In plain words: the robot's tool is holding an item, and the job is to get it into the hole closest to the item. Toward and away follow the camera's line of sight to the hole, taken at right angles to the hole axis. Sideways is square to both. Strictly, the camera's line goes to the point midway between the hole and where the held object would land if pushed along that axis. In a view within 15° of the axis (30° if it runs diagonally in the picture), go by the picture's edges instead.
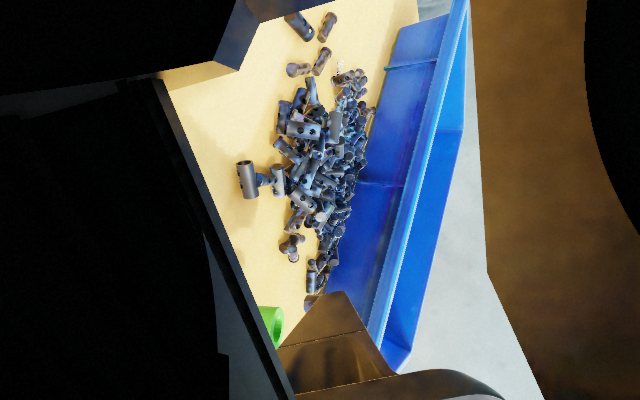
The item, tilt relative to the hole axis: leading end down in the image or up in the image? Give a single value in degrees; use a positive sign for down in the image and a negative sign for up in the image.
-1
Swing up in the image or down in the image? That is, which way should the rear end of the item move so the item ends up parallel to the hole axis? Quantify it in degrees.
up, 1 degree
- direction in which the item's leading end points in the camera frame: [-0.90, 0.10, 0.42]
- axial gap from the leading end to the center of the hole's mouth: 14.2 mm
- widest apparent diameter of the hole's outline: 27 px
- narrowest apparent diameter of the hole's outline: 8 px
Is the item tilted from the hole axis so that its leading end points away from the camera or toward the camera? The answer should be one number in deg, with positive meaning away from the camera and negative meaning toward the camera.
14
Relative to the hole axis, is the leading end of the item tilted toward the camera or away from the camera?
away
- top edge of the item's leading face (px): (308, 294)
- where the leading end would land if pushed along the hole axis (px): (278, 302)
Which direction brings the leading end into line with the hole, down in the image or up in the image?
down
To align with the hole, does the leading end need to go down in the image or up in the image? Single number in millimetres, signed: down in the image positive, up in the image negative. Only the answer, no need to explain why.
11.5
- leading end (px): (307, 304)
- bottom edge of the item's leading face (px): (306, 314)
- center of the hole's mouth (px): (277, 329)
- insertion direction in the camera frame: [-0.98, 0.02, 0.20]
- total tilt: 14 degrees
